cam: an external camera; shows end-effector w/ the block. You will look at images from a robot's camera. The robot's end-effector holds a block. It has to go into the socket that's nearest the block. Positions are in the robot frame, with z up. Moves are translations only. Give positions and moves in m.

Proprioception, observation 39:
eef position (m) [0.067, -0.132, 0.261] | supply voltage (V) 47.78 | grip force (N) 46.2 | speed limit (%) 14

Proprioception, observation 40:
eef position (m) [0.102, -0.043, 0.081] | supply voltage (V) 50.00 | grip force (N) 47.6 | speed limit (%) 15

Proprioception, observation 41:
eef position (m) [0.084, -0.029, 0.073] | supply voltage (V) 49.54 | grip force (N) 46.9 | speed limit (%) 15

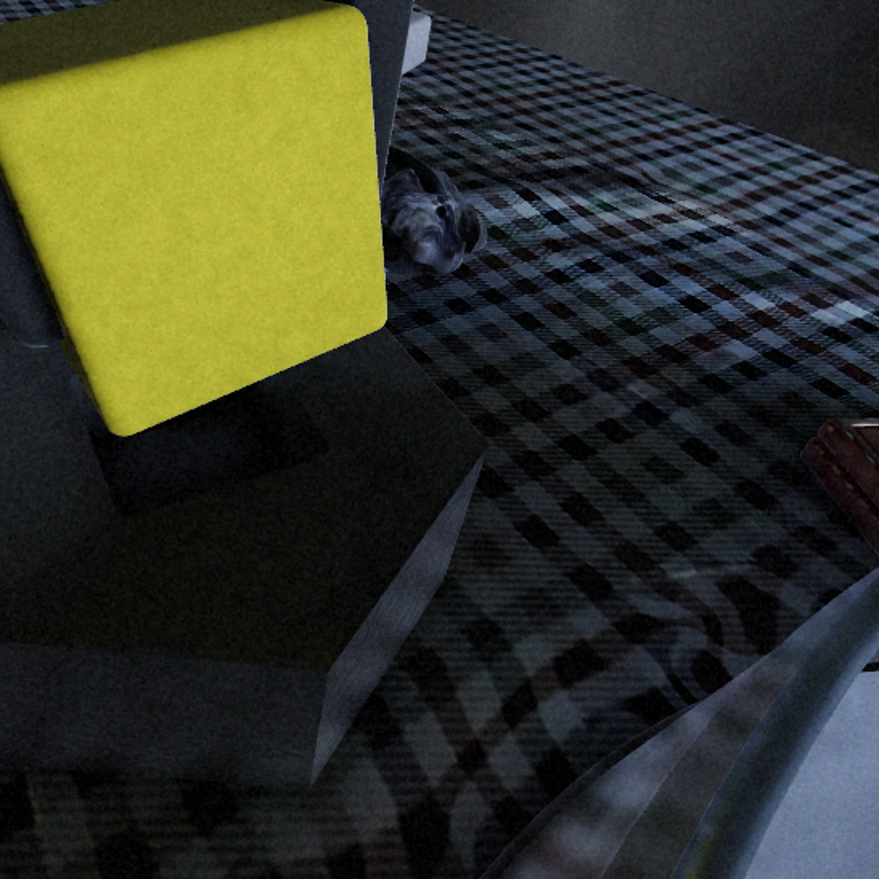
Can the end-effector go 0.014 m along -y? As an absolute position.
[0.084, -0.043, 0.073]
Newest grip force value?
46.9 N
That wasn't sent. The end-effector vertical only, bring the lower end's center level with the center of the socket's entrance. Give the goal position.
[0.084, -0.029, 0.043]
